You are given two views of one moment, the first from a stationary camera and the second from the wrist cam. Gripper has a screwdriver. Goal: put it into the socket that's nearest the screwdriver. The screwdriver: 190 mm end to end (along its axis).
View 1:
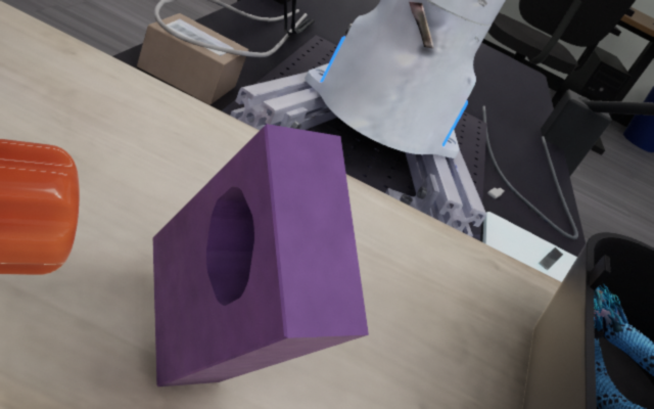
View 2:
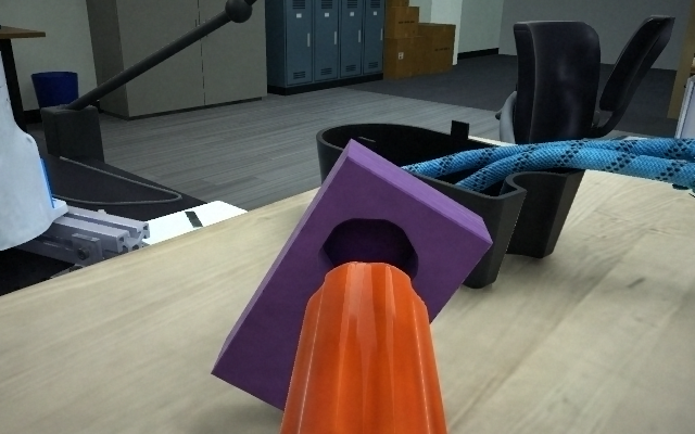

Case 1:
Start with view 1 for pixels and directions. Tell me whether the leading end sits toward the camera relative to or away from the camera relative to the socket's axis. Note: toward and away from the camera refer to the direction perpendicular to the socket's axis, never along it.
Toward

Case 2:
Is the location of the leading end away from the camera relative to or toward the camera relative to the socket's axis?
Toward
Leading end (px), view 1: (70, 211)
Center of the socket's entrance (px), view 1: (228, 245)
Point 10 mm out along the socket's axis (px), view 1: (193, 244)
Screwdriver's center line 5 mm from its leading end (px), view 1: (46, 209)
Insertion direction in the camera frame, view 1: [0.84, 0.08, 0.53]
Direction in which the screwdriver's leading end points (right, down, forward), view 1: [0.84, 0.08, 0.54]
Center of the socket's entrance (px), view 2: (367, 263)
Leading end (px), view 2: (366, 305)
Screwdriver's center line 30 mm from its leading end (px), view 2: (364, 379)
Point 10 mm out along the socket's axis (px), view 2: (367, 277)
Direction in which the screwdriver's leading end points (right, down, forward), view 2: [0.04, -0.36, 0.93]
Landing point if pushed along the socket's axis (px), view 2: (369, 238)
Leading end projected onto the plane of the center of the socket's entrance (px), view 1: (238, 222)
